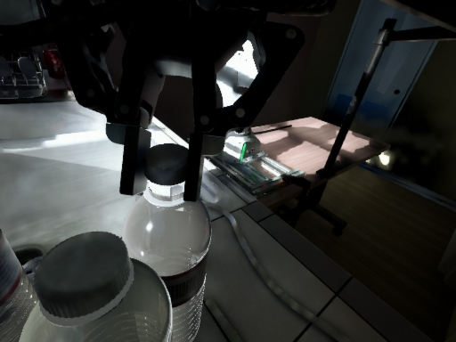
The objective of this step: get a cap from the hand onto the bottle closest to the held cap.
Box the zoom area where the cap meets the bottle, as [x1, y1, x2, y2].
[110, 130, 210, 230]
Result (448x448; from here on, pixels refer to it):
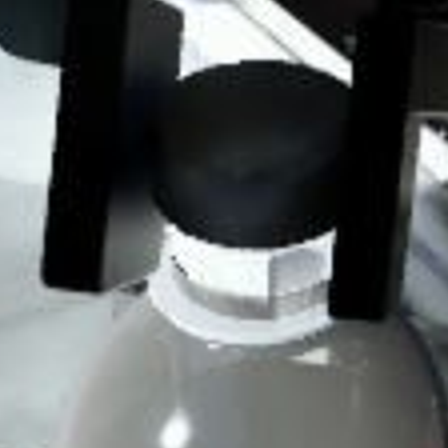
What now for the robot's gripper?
Swing the cap's rear end 3° right and 7° away from the camera, pivoting on its lower end. Shift the cap 1 mm towards the camera. Then slide it straight on.
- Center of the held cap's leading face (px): [263, 179]
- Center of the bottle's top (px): [262, 205]
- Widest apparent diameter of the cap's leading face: 221 px
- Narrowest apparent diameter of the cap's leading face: 134 px
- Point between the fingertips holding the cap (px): [234, 295]
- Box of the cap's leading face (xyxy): [150, 118, 371, 252]
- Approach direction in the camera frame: [-0.13, 0.85, 0.51]
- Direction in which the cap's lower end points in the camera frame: [-0.11, 0.78, 0.62]
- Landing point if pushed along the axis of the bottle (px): [264, 203]
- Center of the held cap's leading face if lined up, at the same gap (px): [262, 181]
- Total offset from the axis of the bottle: 1 mm
